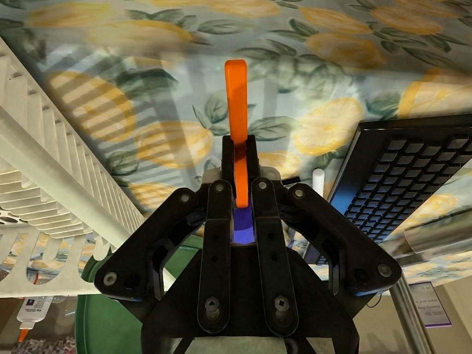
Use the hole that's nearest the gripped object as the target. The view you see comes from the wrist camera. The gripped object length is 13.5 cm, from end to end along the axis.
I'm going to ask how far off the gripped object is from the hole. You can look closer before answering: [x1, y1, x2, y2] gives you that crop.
[180, 160, 280, 260]
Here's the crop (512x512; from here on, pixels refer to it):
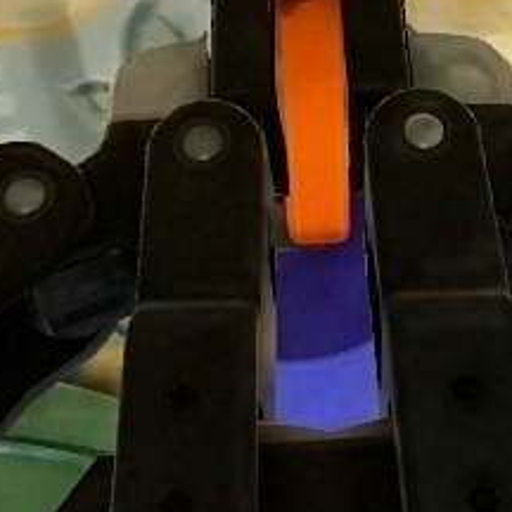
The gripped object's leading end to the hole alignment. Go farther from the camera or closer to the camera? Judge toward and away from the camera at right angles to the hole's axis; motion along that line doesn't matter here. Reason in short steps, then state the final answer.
Leading end at (319, 232), hole at (293, 226)
Gap along the axis ≈ 0.6 mm
Pushed straight in, it lands at (319, 233)
Its miss has a component of 9.3 px closer to the camera
Scale that way ≈ 4.69 px/mm
Offset = 9.3 / 4.69 = 2.0 mm
Answer: Farther
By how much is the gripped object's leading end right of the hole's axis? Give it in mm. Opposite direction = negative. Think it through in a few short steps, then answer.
Leading end at (319, 232), hole at (293, 226)
Gap along the axis ≈ 0.6 mm
Pushed straight in, it lands at (319, 233)
Its miss has a component of 25.3 px right
Scale that way ≈ 5.44 px/mm
Offset = 25.3 / 5.44 = 4.7 mm
Answer: 4.7
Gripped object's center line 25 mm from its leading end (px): (315, 155)
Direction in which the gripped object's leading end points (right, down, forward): [0.05, 0.61, 0.79]
